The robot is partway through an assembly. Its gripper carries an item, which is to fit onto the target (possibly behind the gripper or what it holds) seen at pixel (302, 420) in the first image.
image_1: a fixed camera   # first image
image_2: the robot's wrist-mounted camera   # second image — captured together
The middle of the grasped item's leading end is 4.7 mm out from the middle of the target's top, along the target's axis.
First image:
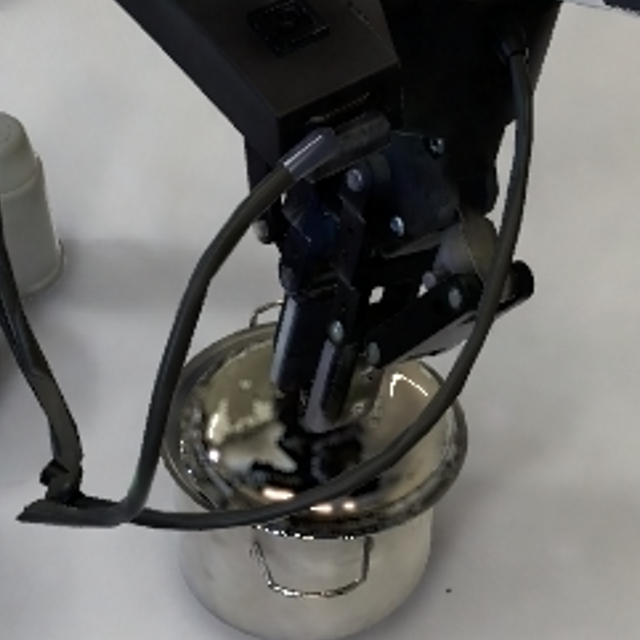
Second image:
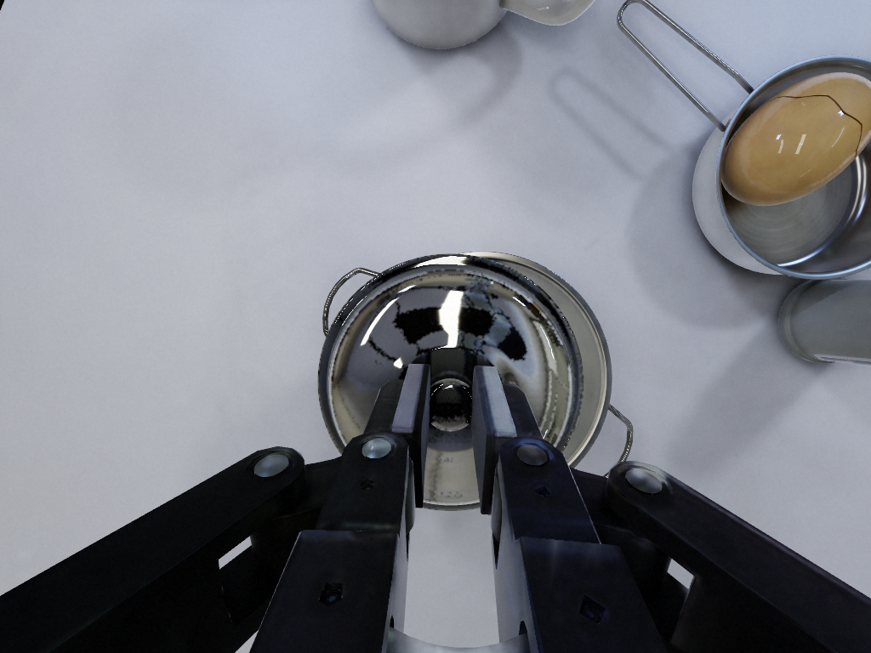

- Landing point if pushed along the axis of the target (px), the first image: (324, 440)
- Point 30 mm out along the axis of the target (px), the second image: (491, 406)
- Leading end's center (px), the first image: (324, 430)
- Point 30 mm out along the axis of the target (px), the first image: (300, 358)
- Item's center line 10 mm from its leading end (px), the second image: (449, 397)
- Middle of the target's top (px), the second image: (481, 382)
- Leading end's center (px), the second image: (449, 388)
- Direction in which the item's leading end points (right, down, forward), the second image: [0.03, -0.14, 0.99]
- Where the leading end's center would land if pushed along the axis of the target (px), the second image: (449, 385)
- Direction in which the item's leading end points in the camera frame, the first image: [-0.13, 0.76, 0.64]
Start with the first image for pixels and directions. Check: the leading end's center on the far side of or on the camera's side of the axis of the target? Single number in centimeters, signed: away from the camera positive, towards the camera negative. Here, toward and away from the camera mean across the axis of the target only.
-0.93
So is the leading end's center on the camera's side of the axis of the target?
Yes
